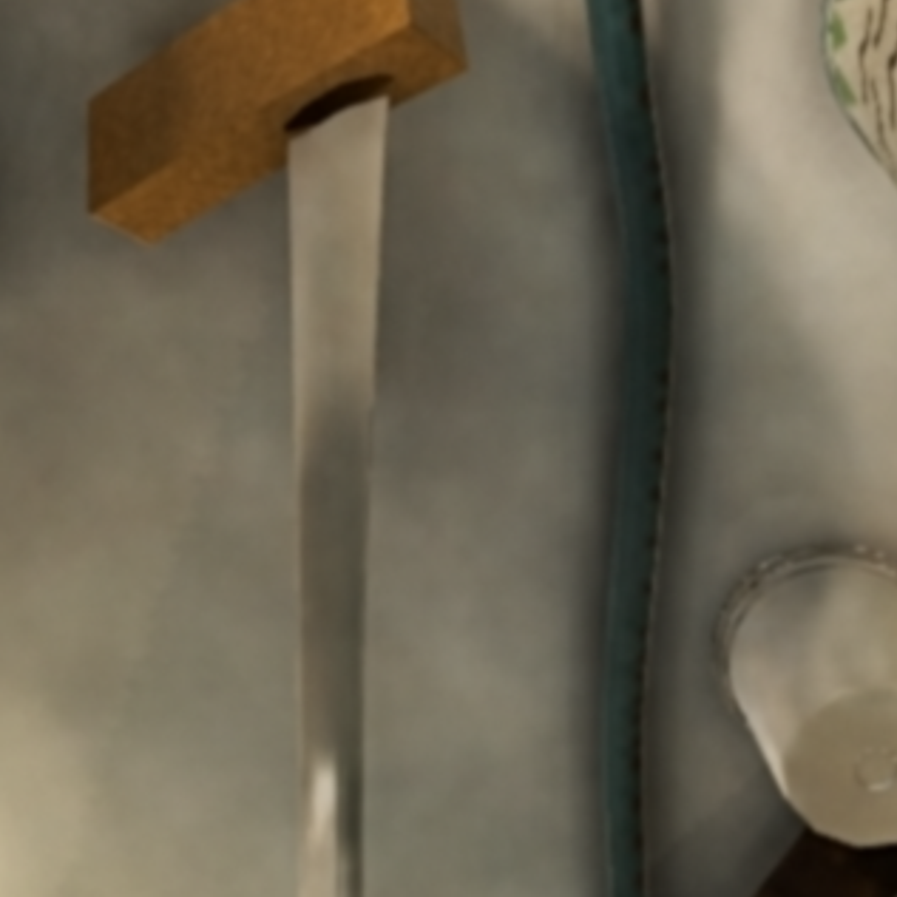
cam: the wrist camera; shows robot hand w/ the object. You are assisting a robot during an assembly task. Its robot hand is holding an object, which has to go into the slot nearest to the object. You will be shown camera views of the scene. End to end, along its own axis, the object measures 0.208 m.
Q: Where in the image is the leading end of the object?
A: [335, 117]
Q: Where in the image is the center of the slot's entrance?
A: [334, 101]
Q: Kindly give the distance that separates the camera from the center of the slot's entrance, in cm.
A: 21.5 cm
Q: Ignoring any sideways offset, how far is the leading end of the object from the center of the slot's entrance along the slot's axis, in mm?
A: 1.4 mm
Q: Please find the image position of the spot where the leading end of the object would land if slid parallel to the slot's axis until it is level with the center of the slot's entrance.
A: [334, 109]
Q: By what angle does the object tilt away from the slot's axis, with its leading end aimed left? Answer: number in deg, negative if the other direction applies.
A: -1
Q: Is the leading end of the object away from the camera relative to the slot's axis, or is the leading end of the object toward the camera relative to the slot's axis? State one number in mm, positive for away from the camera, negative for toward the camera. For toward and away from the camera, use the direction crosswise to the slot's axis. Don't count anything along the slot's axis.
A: 1.6
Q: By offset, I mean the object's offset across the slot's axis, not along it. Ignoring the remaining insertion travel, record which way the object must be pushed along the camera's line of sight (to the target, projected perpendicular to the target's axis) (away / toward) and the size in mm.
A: Toward, 1.6 mm
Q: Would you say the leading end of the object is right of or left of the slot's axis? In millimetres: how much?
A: 0.1 mm left
